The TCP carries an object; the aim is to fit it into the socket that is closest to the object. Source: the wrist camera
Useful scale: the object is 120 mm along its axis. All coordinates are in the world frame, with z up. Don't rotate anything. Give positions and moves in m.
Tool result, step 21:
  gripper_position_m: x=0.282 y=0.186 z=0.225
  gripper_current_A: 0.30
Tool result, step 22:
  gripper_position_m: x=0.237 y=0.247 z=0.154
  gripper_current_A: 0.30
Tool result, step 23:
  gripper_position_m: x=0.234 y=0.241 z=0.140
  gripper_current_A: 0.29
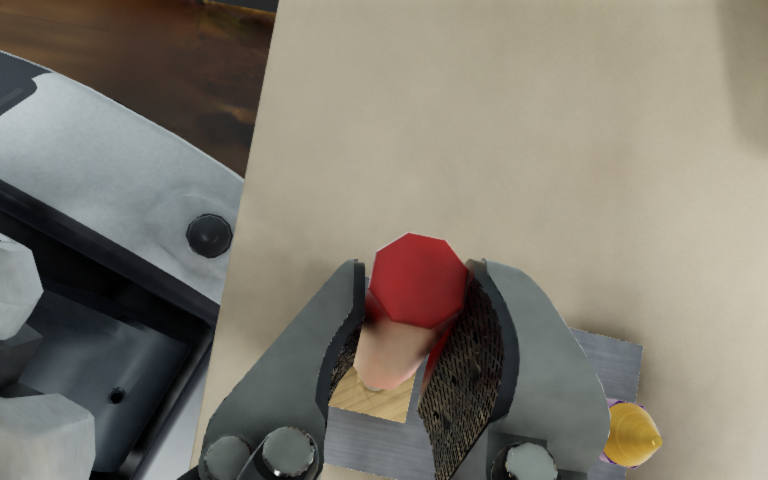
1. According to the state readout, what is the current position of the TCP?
x=0.234 y=0.241 z=0.140
